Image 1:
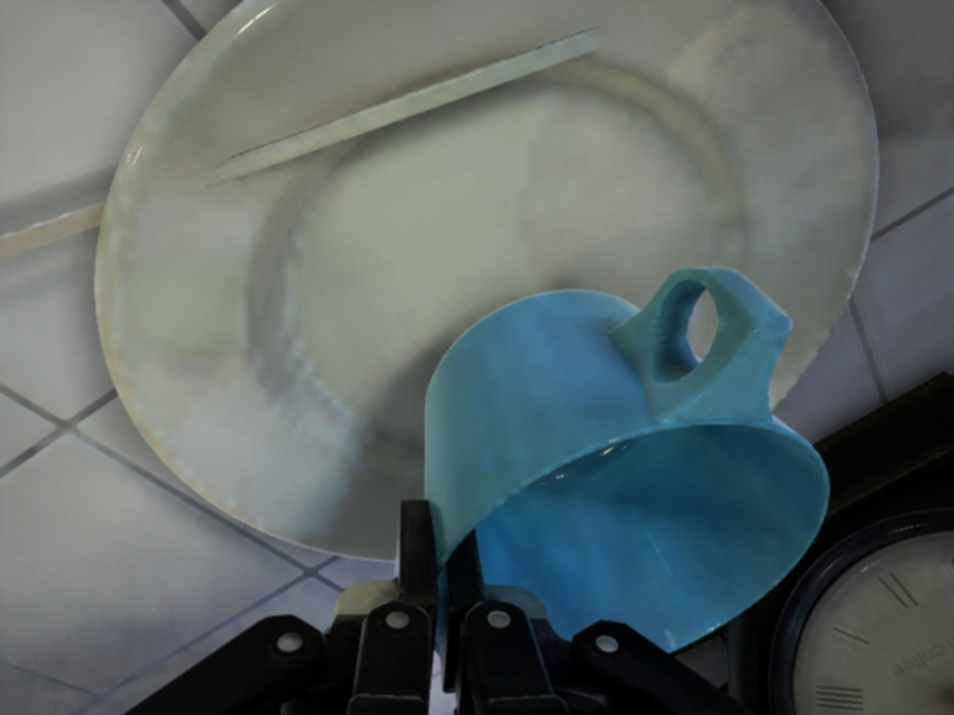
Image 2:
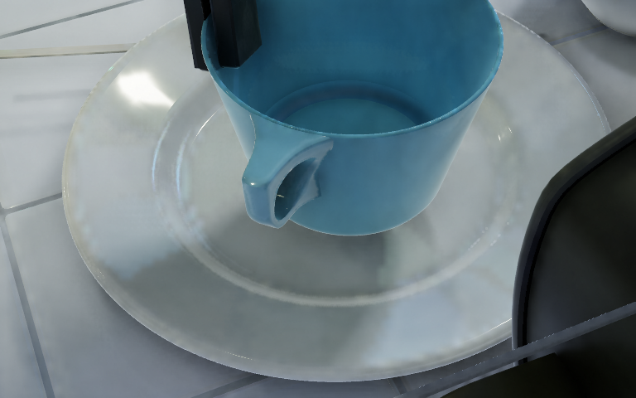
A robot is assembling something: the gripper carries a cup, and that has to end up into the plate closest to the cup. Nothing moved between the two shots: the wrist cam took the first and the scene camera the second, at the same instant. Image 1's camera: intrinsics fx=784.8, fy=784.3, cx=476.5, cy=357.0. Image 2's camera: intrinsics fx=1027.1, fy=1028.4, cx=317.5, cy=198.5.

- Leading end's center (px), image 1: (543, 384)
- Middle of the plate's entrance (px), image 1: (518, 332)
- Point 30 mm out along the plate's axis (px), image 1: (550, 406)
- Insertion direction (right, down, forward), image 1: [-0.23, -0.64, 0.74]
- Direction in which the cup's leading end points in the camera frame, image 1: [-0.25, -0.64, 0.73]
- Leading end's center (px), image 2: (348, 165)
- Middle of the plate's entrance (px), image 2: (337, 140)
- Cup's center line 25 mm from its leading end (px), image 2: (349, 117)
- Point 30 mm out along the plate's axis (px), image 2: (335, 81)
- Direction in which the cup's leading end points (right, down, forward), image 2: [0.01, 0.66, 0.75]
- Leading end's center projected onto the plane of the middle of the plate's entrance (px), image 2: (348, 174)
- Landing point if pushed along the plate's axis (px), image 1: (539, 374)

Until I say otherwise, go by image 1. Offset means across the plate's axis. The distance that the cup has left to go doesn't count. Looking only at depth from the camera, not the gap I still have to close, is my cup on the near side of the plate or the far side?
It's on the far side.

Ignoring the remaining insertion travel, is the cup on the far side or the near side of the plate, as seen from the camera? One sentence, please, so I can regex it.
It is on the far side.

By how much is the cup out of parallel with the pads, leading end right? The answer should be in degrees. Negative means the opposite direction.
-11

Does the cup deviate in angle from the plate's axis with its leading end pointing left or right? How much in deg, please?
1° left

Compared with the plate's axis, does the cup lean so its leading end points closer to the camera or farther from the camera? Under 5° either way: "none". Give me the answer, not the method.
none
